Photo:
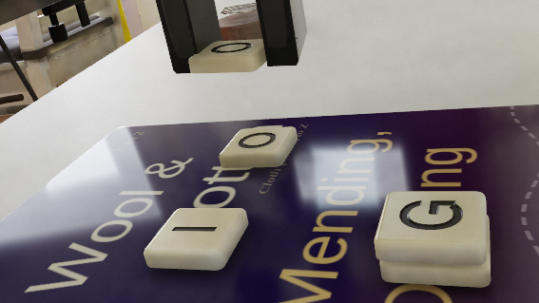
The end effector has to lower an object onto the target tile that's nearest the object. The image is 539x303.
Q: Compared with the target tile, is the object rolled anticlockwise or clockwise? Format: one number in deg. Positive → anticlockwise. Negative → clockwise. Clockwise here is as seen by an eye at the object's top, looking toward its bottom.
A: 0.5
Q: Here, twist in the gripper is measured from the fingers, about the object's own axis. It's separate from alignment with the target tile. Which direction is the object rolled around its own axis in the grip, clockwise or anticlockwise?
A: Clockwise
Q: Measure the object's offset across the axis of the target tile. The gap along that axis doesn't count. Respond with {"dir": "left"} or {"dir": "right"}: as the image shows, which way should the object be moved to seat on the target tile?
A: {"dir": "right"}
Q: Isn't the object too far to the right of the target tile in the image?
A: No
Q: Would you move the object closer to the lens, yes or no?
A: No
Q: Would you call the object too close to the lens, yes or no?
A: Yes
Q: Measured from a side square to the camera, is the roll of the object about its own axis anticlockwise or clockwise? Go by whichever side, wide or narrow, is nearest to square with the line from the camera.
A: Clockwise
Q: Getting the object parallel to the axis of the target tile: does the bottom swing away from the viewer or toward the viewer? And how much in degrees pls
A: 0.6° away
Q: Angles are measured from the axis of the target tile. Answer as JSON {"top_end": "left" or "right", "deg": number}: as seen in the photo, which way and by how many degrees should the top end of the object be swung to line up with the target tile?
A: {"top_end": "left", "deg": 4.4}
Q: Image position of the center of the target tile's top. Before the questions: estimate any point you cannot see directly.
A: [257, 139]
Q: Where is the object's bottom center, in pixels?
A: [234, 63]
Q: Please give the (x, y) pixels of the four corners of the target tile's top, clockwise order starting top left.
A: [239, 127], [297, 125], [278, 153], [216, 155]
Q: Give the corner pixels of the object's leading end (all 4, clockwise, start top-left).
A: [188, 74], [216, 55], [277, 52], [255, 72]
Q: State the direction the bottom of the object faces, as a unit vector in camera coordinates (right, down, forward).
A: [0.13, 0.92, 0.37]
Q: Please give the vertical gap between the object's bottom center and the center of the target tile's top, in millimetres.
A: 25.3
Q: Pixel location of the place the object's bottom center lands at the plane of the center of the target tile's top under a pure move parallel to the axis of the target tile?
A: [252, 144]
